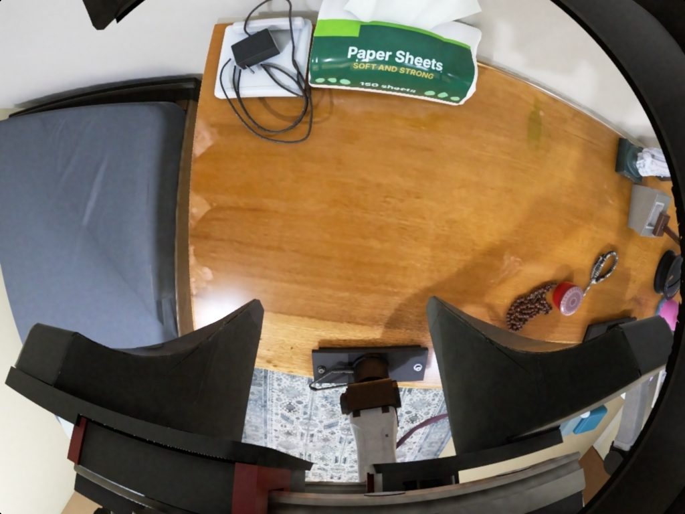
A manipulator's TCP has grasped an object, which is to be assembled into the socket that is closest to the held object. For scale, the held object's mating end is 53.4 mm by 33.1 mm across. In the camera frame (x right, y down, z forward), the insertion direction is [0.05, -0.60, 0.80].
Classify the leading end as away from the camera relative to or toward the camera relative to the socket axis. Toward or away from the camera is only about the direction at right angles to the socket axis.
Away
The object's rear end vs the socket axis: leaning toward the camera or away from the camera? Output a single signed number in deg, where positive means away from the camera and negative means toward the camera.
-4
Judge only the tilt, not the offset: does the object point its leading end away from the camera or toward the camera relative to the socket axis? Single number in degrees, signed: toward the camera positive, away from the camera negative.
-4
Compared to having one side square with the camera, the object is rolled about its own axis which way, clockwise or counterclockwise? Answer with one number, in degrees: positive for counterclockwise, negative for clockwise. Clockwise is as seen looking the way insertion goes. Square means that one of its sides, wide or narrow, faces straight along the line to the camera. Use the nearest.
17
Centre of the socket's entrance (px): [655, 215]
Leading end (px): [659, 223]
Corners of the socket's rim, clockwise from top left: [656, 203], [663, 205], [654, 227], [646, 226]
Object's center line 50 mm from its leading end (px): [672, 235]
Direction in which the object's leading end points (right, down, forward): [0.11, -0.58, 0.81]
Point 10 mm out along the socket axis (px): [658, 218]
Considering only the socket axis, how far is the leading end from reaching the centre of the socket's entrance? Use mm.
Can't tell exactly at this size: about 0 to 50 mm. A closer look would settle it.
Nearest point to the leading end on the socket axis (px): [656, 216]
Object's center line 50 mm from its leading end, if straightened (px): [673, 236]
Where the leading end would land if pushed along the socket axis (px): [658, 222]
